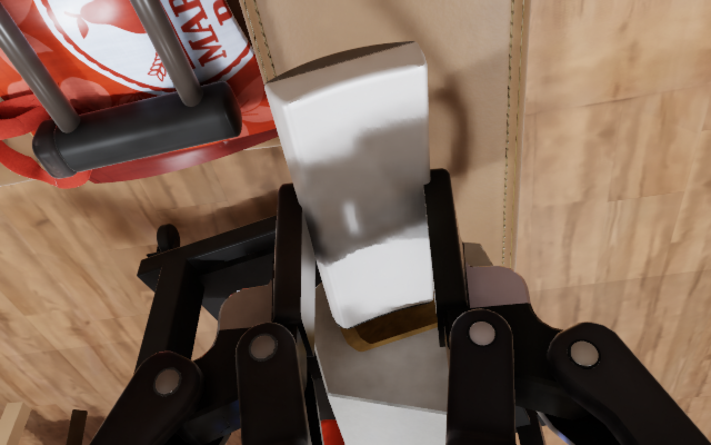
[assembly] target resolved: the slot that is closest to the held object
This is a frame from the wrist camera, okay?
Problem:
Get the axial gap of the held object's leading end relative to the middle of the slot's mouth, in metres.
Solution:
0.0058

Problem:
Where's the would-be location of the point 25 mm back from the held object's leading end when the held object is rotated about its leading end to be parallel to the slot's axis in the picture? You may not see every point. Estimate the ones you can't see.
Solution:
(373, 252)

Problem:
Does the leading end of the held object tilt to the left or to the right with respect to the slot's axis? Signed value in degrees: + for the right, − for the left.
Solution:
-1

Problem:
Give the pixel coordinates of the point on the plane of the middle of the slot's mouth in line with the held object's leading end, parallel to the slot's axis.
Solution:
(386, 317)

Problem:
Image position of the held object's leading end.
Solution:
(383, 306)

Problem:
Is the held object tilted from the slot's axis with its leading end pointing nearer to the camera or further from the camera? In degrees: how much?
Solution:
7 degrees further

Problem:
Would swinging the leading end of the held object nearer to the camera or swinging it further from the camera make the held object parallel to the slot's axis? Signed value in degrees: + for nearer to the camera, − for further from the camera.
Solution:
7

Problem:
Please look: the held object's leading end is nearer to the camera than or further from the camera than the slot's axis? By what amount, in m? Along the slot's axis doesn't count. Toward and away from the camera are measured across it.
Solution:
0.0005 m nearer

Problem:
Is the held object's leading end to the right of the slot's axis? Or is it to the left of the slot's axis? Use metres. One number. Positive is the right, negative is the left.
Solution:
-0.0075

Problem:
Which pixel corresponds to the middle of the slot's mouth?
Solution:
(409, 312)
